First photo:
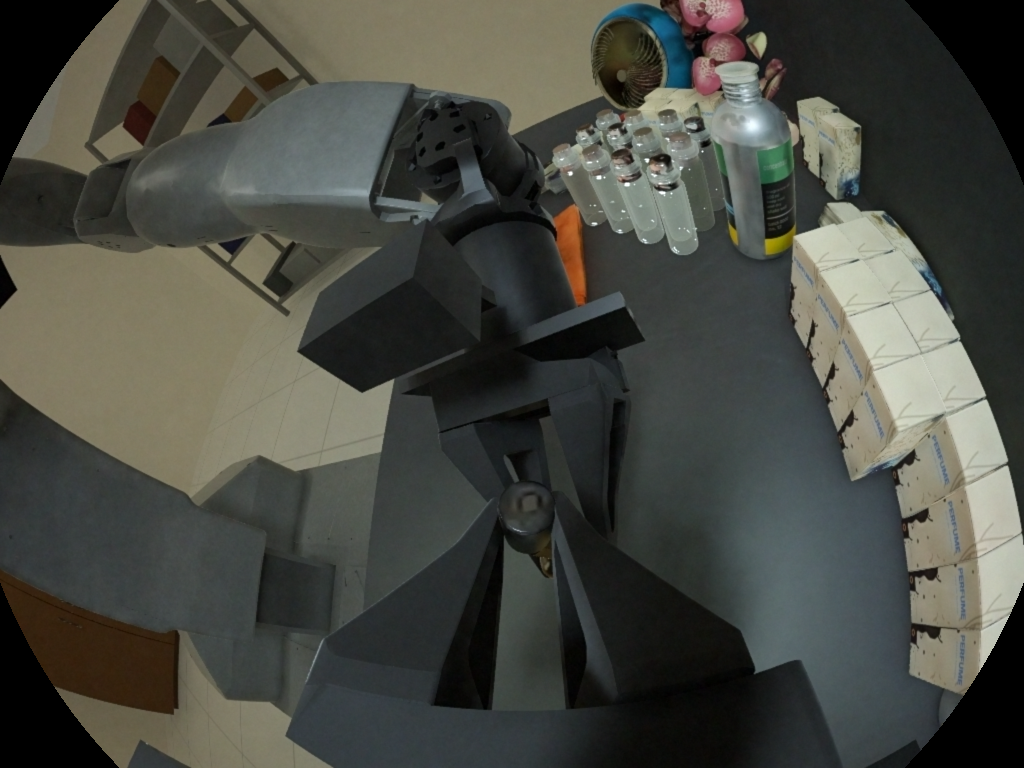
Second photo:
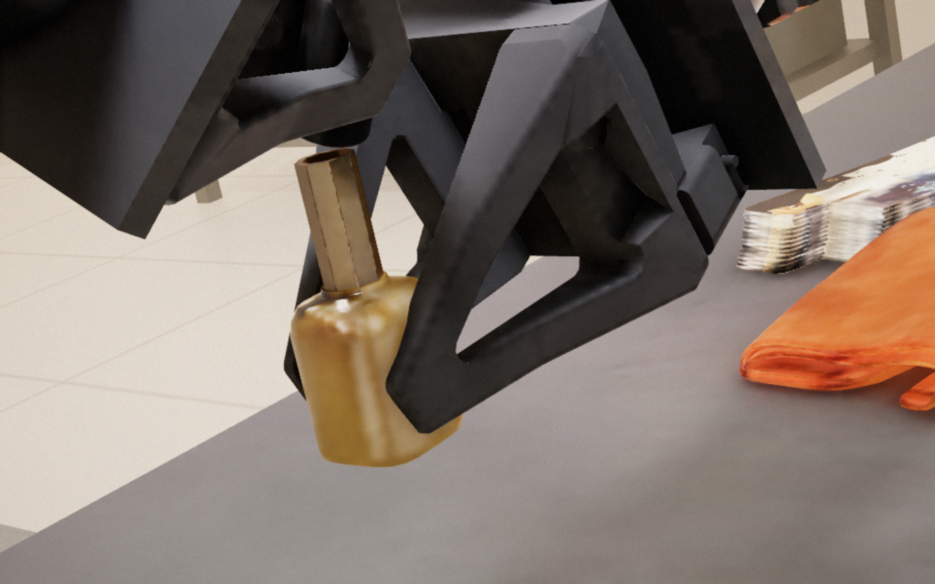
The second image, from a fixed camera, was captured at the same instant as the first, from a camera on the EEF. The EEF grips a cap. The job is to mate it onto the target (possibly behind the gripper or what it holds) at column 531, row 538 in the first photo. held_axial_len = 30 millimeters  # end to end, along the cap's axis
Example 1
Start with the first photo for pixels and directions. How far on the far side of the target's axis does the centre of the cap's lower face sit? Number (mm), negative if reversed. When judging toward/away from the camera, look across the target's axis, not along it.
-0.4

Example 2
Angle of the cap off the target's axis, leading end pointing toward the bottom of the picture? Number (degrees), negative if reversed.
+12.2

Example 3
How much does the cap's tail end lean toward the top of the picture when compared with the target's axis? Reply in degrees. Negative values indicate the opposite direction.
+12.2

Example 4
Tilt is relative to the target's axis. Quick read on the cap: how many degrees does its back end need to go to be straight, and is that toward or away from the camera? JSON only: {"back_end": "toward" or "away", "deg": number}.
{"back_end": "away", "deg": 24.1}

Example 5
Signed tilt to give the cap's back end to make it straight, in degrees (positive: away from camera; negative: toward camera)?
+24.1°

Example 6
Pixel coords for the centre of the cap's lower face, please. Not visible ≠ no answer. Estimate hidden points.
[528, 531]

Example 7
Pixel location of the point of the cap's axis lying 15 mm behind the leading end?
[527, 520]

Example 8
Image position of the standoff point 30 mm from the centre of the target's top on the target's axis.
[483, 523]

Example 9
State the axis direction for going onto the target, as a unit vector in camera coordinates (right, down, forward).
[0.49, 0.48, 0.73]

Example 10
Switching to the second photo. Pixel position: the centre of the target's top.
[324, 156]

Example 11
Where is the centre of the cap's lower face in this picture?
[328, 130]

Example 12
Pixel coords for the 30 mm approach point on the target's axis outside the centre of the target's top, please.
[288, 2]

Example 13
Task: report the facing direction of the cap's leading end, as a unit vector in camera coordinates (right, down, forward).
[-0.19, 0.84, 0.52]

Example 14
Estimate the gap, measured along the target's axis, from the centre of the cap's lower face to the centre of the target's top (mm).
4.7

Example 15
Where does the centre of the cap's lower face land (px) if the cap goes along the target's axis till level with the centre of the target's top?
[333, 153]

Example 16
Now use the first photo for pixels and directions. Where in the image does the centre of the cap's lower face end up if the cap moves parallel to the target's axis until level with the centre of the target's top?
[534, 534]

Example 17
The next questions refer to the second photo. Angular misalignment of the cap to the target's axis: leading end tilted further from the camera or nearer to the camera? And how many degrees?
18.4 deg further

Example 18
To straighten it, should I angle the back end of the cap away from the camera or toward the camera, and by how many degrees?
Away from the camera, 18.4 degrees
